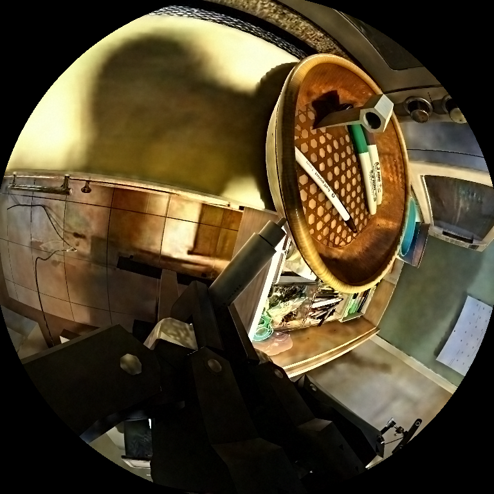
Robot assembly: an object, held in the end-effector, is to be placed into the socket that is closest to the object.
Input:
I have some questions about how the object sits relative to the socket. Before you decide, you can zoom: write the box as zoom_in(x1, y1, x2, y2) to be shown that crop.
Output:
zoom_in(180, 30, 470, 320)
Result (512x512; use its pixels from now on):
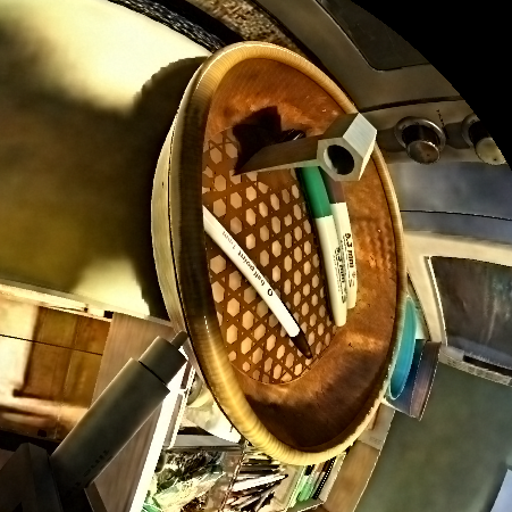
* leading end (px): [186, 331]
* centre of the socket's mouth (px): [338, 160]
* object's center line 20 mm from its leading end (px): [132, 396]
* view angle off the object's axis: 76°
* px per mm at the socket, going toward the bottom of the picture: 1.7
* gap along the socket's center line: 112 mm
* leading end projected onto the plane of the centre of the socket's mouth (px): [331, 144]
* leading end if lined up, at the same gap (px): [203, 352]
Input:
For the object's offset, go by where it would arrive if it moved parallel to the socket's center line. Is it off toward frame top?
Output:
Yes
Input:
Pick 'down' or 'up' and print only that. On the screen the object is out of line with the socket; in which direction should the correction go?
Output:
down
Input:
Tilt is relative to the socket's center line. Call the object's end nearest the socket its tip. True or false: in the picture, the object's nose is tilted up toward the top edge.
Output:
True
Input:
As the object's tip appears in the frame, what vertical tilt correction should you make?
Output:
Tip tilted down
